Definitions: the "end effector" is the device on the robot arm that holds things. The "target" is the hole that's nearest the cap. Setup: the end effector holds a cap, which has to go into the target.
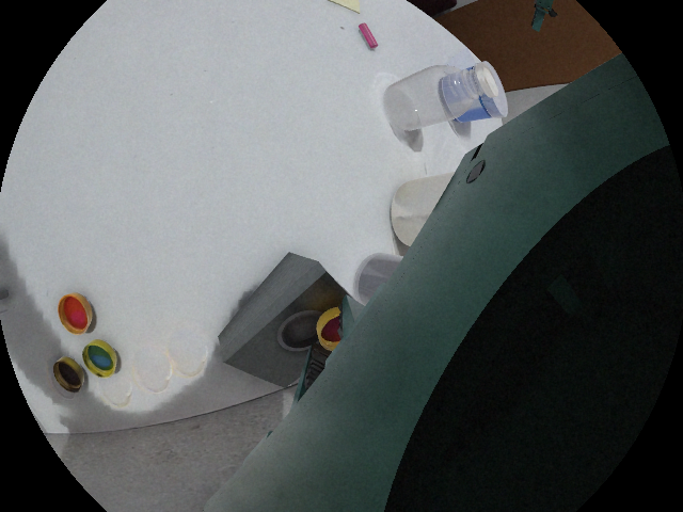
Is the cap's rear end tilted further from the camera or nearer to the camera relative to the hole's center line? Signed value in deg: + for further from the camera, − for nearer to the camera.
-11

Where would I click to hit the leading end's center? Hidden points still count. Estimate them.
(336, 324)

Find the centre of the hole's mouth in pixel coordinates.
(304, 332)

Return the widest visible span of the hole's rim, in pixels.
46

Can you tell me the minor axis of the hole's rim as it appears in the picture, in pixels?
31

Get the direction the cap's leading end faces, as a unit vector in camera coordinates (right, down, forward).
[-0.33, -0.28, 0.90]

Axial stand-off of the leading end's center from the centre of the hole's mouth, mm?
3.7 mm

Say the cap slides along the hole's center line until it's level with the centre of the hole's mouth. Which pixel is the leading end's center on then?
(333, 320)

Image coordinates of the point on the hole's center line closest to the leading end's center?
(306, 336)
